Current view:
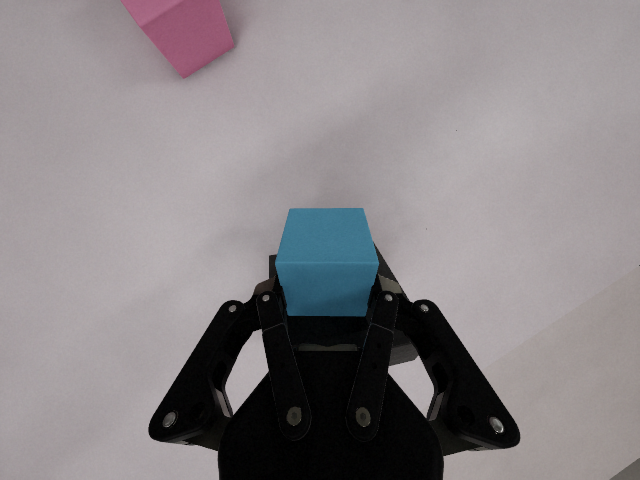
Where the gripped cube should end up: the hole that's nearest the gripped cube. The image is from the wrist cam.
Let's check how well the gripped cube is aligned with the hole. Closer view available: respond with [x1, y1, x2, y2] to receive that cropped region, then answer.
[230, 180, 430, 380]
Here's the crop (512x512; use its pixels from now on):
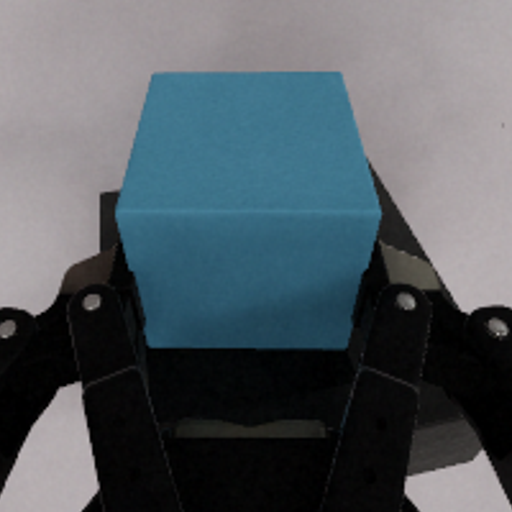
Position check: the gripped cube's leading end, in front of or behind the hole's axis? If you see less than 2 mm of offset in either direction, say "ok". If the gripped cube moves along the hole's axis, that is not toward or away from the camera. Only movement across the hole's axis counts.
behind
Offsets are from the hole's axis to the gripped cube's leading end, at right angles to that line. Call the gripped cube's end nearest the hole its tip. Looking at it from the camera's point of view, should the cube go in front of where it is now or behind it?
front
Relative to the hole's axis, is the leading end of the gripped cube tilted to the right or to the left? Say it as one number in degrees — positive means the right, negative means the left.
+1
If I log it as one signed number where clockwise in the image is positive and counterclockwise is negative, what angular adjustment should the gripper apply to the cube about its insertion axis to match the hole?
-12°
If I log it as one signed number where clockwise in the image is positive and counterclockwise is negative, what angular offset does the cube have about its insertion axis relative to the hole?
12°
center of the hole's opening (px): (232, 306)
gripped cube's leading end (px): (246, 266)
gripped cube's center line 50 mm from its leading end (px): (246, 157)
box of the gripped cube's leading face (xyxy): [147, 203, 347, 351]
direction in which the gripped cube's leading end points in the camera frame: [0.02, 0.76, 0.65]
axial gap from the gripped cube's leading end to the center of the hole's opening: 6 mm
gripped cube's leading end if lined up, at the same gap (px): (232, 297)
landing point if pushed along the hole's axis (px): (246, 276)
